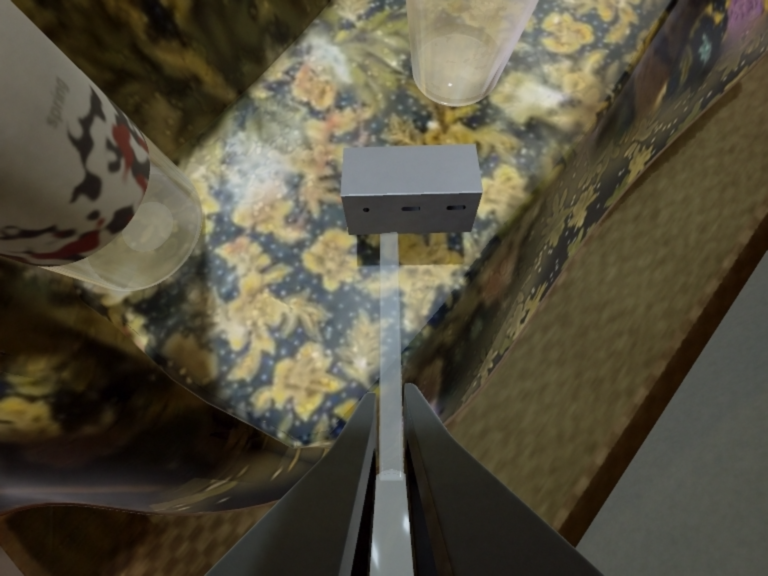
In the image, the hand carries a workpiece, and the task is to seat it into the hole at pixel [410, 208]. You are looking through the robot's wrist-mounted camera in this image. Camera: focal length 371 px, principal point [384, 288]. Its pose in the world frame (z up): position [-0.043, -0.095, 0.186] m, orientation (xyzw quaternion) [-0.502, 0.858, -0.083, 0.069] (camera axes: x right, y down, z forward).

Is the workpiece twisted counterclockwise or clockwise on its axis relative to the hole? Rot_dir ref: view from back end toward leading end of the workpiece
Counterclockwise
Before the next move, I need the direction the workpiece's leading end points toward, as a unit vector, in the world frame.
[0.85, -0.46, -0.25]
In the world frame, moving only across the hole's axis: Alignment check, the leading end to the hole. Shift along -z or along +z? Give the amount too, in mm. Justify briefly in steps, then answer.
Move right ≈ 9.0 mm, along [-0.47, -0.88, 0.02]
Move to the far side ≈ 0.3 mm, along [-0.23, 0.10, -0.97]
z: 9.0 × 0.02 + 0.3 × -0.97 = -0.1 mm
Answer: -z, 0.1 mm
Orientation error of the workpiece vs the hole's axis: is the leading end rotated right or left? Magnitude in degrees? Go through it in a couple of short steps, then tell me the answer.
Leading end at [388, 233]
50 mm back along its center line: [390, 359]
If it were straight, that would be at [390, 359]
The difference has a component of 0.2 px right
At about 3.06 px/mm, that's 0.2 / 3.06 = 0.1 mm
Its back end leans asin(0.1 / 50) = 0° that way
Answer: 0°
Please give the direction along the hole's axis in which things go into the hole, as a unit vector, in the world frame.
[0.85, -0.46, -0.26]
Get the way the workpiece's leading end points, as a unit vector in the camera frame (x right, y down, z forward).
[-0.01, -0.89, 0.45]
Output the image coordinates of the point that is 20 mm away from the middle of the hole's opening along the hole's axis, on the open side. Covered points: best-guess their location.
[412, 250]
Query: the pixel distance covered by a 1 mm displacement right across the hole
2.5
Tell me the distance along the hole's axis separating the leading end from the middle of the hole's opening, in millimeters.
11.9 mm
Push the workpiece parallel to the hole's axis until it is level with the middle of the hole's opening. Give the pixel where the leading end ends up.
[388, 209]
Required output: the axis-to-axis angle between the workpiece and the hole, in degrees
0°
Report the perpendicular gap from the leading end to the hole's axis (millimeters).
9.0 mm
